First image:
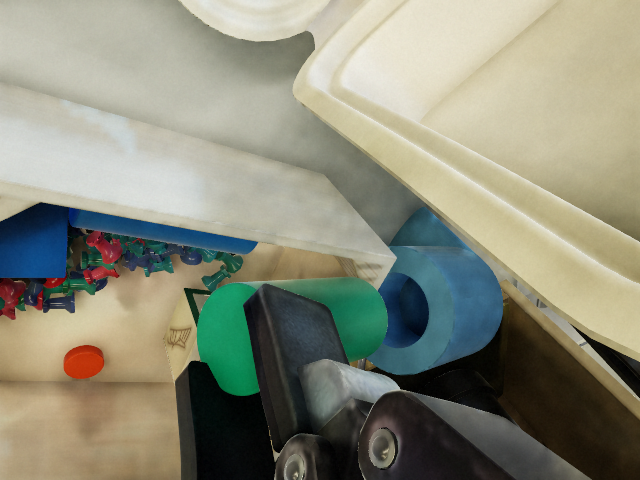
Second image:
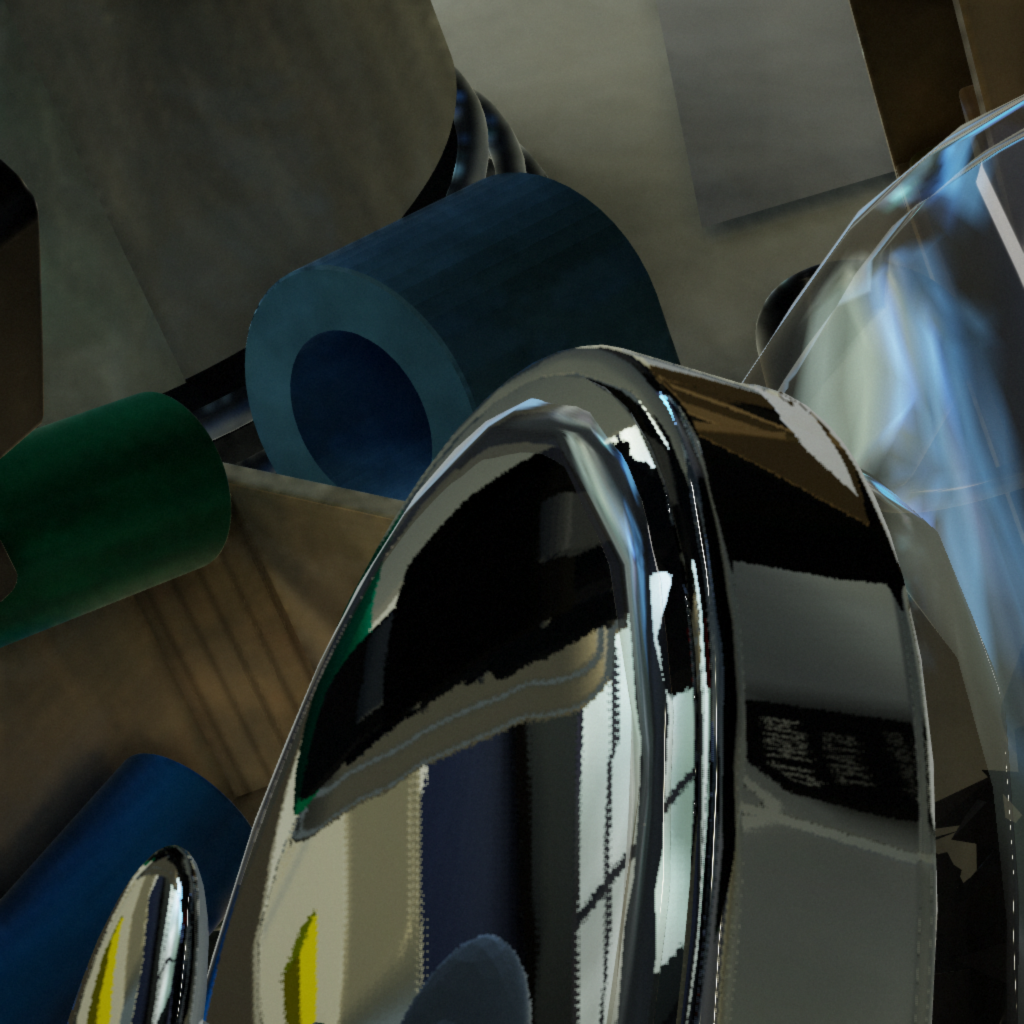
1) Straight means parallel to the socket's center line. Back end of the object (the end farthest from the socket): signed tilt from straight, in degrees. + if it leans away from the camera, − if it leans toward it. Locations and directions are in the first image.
-7°

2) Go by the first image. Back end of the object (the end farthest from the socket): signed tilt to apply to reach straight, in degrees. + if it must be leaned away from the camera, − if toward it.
7°

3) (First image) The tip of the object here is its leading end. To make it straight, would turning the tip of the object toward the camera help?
Yes

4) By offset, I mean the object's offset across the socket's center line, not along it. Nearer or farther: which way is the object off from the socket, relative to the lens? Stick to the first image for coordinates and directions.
Nearer

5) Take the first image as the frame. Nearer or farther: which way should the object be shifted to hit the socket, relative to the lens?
Farther

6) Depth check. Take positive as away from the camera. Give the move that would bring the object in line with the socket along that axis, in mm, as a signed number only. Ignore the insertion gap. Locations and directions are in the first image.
+6
